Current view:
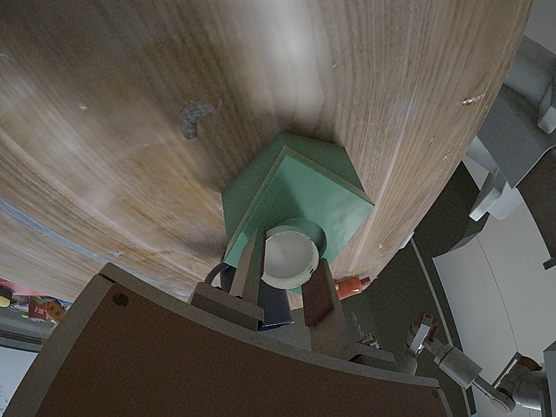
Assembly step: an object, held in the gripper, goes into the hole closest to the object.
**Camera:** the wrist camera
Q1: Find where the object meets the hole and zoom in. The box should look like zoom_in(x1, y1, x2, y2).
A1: zoom_in(210, 170, 370, 330)
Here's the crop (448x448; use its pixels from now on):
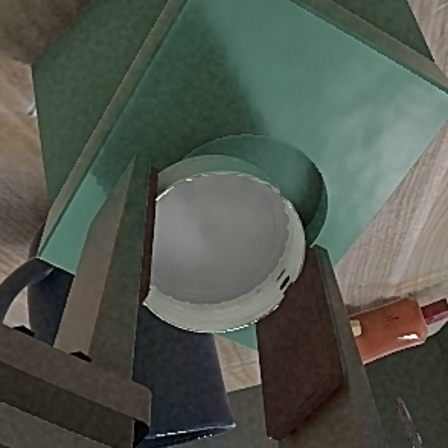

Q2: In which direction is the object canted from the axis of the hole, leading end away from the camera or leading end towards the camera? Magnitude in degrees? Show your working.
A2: If it were straight, the object would be seen about 34° from end-on
It's seen about 25° from end-on
Its back end leans 34 - 25 = 9° towards the camera, so its leading end points away from the camera
Final answer: 9° away

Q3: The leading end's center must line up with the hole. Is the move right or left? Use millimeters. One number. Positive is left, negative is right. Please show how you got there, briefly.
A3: Leading end at (209, 231), hole at (244, 209)
Gap along the axis ≈ 8.6 mm
Pushed straight in, it lands at (208, 211)
Its miss has a component of 35.8 px left
Scale that way ≈ 4.15 px/mm
Offset = 35.8 / 4.15 = 8.6 mm
Final answer: -8.6

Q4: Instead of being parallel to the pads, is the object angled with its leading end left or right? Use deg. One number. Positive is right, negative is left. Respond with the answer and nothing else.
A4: 0

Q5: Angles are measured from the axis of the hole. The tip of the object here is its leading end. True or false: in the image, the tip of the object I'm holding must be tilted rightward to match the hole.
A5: True

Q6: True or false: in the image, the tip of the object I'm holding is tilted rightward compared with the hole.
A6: False
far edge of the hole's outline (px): (248, 276)
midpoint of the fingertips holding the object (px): (210, 240)
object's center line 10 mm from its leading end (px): (215, 249)
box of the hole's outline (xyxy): [159, 134, 327, 276]
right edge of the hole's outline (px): (327, 201)
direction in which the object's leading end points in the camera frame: [-0.11, -0.24, 0.96]
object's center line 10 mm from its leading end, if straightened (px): (210, 256)
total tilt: 12°
